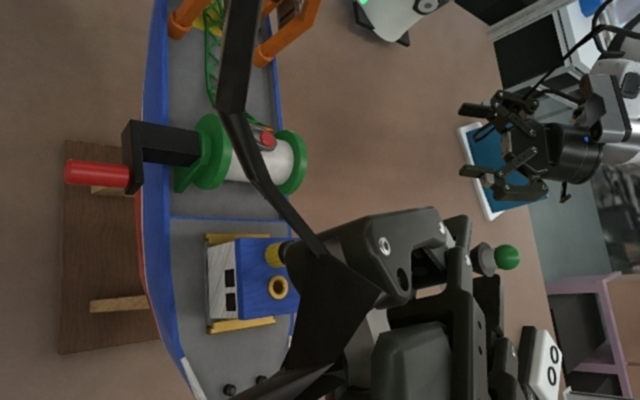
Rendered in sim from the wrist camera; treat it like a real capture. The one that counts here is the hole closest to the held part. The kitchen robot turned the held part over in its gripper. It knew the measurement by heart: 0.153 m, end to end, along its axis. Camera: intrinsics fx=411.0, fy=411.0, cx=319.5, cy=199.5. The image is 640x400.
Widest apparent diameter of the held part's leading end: 11 px
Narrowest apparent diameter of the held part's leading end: 8 px
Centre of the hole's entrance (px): [278, 287]
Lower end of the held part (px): [292, 283]
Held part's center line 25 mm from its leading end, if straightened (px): [317, 280]
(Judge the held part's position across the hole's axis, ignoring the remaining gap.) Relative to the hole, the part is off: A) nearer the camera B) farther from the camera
B
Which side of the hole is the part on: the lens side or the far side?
the far side
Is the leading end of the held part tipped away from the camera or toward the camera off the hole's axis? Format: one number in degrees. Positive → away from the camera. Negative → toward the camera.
0
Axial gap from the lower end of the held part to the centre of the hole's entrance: 10.5 mm
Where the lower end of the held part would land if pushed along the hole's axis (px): [283, 283]
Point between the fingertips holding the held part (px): [464, 253]
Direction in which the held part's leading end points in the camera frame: [-0.67, 0.22, 0.71]
